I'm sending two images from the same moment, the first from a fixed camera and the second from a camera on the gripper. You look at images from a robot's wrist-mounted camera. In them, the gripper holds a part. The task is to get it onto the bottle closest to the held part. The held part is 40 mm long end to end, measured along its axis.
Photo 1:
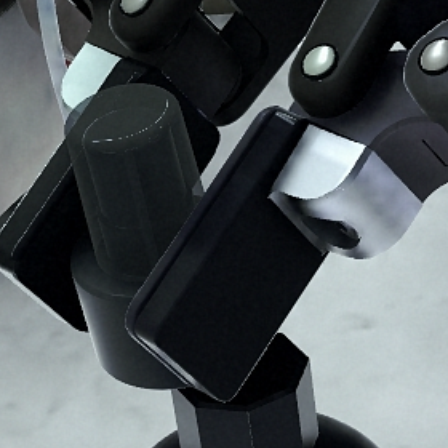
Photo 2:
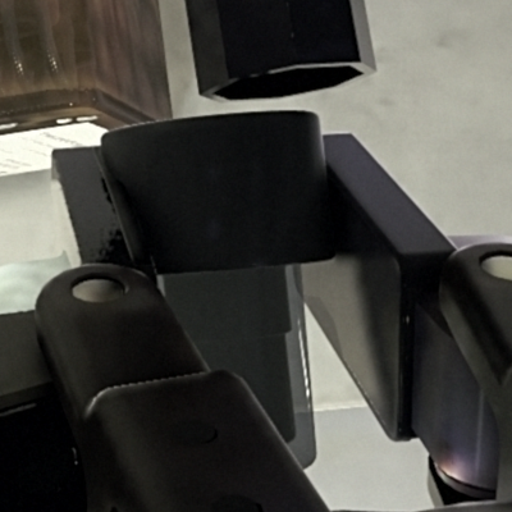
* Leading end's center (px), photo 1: (180, 336)
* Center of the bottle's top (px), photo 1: (239, 368)
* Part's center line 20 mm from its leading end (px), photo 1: (151, 228)
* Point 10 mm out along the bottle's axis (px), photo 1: (231, 314)
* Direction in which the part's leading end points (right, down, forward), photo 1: [0.21, 0.78, 0.58]
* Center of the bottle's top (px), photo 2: (286, 83)
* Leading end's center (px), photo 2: (207, 123)
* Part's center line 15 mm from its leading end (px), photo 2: (221, 249)
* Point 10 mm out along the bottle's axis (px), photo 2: (300, 166)
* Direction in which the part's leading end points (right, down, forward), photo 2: [-0.08, -0.99, 0.13]
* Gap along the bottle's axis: 3.3 mm
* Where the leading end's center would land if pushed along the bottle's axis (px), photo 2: (203, 96)
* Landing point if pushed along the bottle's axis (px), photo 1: (183, 354)

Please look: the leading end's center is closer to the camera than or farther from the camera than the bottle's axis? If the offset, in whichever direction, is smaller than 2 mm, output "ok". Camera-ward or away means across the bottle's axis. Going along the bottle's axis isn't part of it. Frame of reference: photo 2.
ok

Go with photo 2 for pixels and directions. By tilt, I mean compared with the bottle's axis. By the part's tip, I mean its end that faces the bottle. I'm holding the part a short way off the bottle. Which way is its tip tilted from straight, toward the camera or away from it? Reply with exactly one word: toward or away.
toward

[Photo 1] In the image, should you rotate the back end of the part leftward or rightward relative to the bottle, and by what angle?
Rightward, 4.7°

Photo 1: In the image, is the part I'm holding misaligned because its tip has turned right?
Yes
